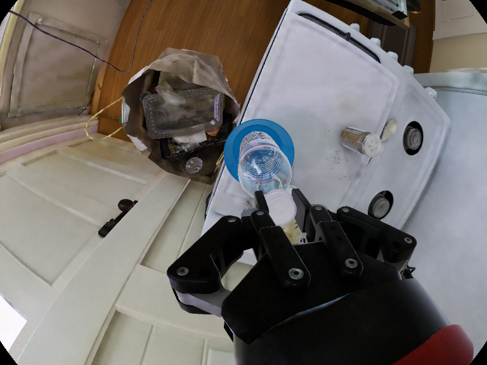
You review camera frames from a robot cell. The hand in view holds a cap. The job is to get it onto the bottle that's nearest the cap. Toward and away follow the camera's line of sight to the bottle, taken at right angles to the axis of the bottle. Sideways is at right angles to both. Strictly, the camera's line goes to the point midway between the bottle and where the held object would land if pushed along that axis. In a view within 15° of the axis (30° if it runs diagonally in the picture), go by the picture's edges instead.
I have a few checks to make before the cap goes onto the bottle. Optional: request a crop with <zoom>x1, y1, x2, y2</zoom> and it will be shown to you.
<zoom>210, 150, 310, 250</zoom>
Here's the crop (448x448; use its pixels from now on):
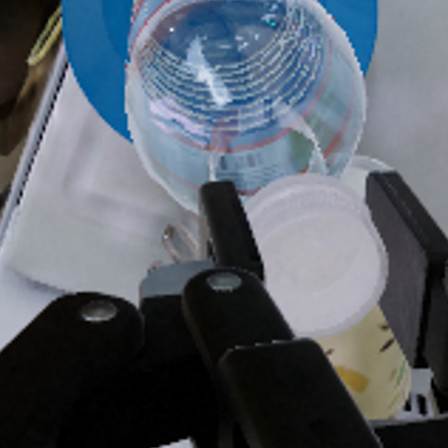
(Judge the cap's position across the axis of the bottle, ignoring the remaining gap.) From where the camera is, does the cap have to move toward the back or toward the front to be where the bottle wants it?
front
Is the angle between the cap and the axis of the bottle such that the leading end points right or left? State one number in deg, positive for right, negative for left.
-2
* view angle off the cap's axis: 29 degrees
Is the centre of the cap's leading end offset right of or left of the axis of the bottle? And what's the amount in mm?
2.0 mm right
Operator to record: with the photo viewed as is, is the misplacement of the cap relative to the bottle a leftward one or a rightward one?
Rightward
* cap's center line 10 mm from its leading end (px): (312, 266)
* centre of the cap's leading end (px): (301, 241)
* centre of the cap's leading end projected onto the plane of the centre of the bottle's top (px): (286, 196)
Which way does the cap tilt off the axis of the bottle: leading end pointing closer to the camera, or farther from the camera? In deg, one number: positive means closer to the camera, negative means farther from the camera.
0
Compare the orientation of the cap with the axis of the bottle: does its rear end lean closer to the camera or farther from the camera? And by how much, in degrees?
0 degrees
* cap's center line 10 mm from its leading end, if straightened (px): (310, 267)
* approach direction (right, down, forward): [-0.01, -0.37, 0.93]
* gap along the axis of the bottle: 20.5 mm
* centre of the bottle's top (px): (270, 179)
